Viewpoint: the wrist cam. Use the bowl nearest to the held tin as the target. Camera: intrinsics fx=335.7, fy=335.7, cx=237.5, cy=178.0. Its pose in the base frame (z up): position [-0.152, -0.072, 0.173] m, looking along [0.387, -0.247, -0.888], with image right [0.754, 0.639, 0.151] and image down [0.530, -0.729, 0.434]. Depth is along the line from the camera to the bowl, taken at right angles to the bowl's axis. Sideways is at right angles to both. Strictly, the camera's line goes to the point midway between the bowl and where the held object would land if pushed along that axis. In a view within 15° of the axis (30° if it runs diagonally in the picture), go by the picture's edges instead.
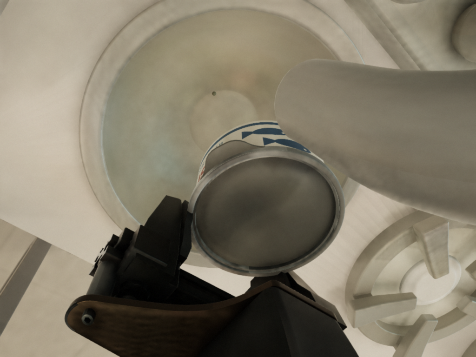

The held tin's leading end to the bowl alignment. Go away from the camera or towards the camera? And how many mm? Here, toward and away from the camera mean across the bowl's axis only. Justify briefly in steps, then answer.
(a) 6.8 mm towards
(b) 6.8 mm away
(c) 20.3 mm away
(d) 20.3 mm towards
Leading end at [259, 179], bowl at [237, 152]
Gap along the axis ≈ 26.0 mm
Pushed straight in, it lands at [250, 159]
Its miss has a component of 11.2 px away from the camera
Scale that way ≈ 1.65 px/mm
Offset = 11.2 / 1.65 = 6.8 mm
Answer: a

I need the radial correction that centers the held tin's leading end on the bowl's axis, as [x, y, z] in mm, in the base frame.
[-8.4, -1.5, 0.0]

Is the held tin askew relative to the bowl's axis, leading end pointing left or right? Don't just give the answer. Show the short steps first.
Leading end at [259, 179]
30 mm back along its center line: [264, 217]
If it were straight, that would be at [275, 211]
The difference has a component of 12.2 px left
At about 2.43 px/mm, that's 12.2 / 2.43 = 5.0 mm
Its tail end leans asin(5.0 / 30) = 10° that way, so its leading end points right
Answer: right

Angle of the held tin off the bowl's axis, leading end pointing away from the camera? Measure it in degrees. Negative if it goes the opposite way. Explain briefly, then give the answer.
Leading end at [259, 179]
30 mm back along its center line: [264, 217]
If it were straight, that would be at [275, 211]
The difference has a component of 2.5 px away from the camera
At about 2.01 px/mm, that's 2.5 / 2.01 = 1.2 mm
Its tail end leans asin(1.2 / 30) = 2° that way, so its leading end points towards the camera
Answer: -2

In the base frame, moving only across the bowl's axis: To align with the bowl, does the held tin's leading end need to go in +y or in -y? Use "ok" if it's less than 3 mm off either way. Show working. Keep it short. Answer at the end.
Move right ≈ -5.2 mm, along [0.46, 0.89, 0.00]
Move away from the camera ≈ -6.8 mm, along [0.89, -0.46, 0.00]
y: -5.2 × 0.89 + -6.8 × -0.46 = -1.5 mm
Answer: ok

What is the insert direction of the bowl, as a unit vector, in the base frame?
[0.00, 0.00, -1.00]

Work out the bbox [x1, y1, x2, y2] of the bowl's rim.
[100, 9, 359, 256]

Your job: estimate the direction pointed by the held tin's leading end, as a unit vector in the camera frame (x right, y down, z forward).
[-0.01, -0.53, 0.85]

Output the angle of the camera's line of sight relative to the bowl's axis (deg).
23°
